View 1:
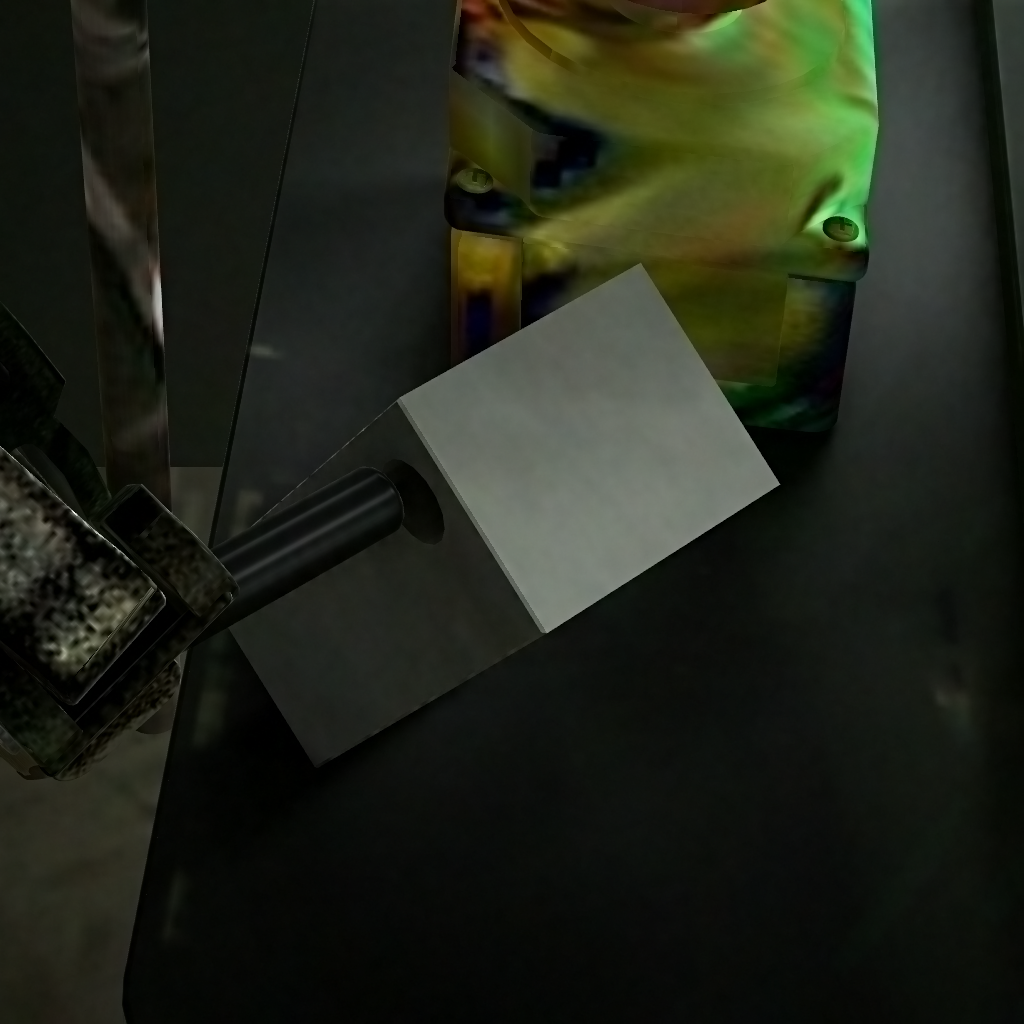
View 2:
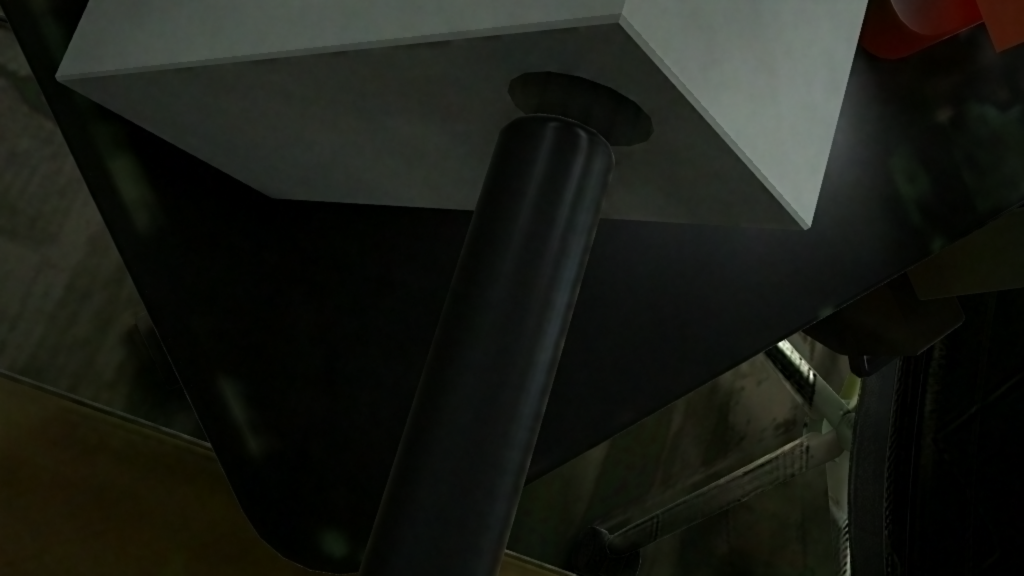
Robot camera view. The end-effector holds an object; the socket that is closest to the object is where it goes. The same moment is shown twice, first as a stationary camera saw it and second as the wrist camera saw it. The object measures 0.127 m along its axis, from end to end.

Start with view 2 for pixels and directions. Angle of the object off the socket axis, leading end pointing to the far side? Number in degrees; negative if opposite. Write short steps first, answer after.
If it were straight, the object would be seen about 68° from end-on
It's seen about 66° from end-on
Its tail end leans 68 - 66 = 2° to the near side, so its leading end points to the far side
So: 2

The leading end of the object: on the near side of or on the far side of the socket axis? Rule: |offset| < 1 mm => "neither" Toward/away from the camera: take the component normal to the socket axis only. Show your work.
View 2: leading end at (561, 134), socket at (580, 111)
View 1: leading end at (385, 495), socket at (412, 501)
Let g be the gap along the axis, d the offset away from view 2's camera, and s the offset to the right in view 2
s ≈ -1.0 mm
In view 2 it looks 2.4 mm out along the axis: 0.92 g + 0.4 d = 2.4
In view 1 it looks -2.8 mm across the axis (down is positive): 0.79 d + 0.61 s = -2.8
Solving: g = 3.8 mm, d = -2.8 mm
So: near side
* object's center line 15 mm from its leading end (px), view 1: (305, 540)
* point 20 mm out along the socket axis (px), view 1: (306, 564)
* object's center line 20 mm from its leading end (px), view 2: (498, 346)
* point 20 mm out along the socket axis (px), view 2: (515, 313)
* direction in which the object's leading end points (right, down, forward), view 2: [0.28, -0.93, 0.24]
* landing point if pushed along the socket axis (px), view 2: (574, 95)
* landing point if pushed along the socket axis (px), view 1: (405, 483)
